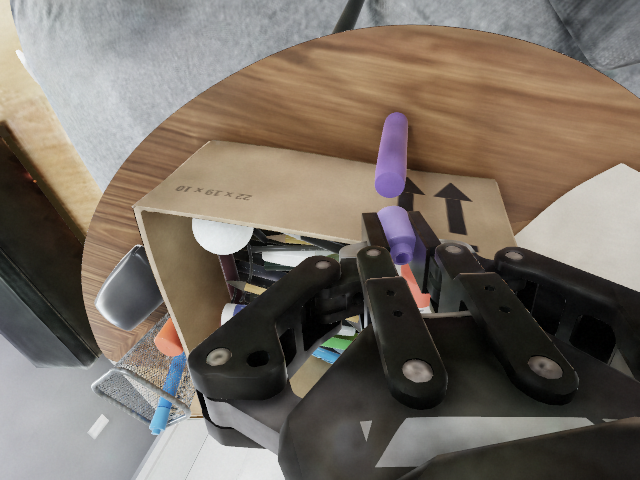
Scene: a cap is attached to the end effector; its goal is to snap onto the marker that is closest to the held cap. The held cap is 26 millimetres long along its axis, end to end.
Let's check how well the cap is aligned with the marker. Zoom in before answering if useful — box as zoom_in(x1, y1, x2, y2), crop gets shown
zoom_in(370, 160, 490, 280)
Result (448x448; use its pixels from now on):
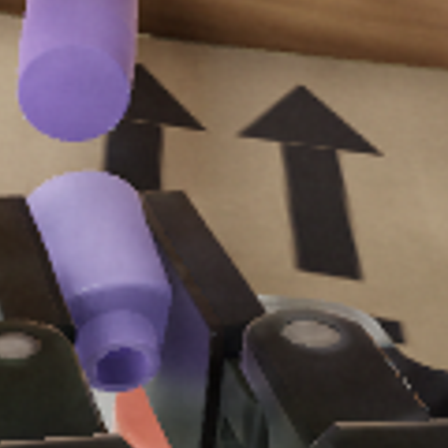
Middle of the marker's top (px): (72, 94)
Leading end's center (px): (78, 216)
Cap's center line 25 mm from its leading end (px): (116, 363)
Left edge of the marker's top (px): (16, 88)
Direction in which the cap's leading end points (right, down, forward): [-0.03, -0.70, 0.71]
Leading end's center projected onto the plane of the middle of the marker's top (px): (91, 112)
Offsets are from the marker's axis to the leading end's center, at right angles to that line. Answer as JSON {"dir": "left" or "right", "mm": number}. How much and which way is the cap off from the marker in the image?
{"dir": "right", "mm": 2.9}
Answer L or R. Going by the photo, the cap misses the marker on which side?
R
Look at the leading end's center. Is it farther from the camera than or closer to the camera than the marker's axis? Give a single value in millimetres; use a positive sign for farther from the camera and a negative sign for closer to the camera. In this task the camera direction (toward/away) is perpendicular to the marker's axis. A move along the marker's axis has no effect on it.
2.5
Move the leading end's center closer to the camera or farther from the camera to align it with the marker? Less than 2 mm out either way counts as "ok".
Closer
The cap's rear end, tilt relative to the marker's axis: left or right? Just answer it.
Right
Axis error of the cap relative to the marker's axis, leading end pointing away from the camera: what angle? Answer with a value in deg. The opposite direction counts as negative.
-7
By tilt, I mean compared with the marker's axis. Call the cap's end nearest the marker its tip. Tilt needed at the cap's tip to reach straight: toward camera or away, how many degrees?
Away, 7°
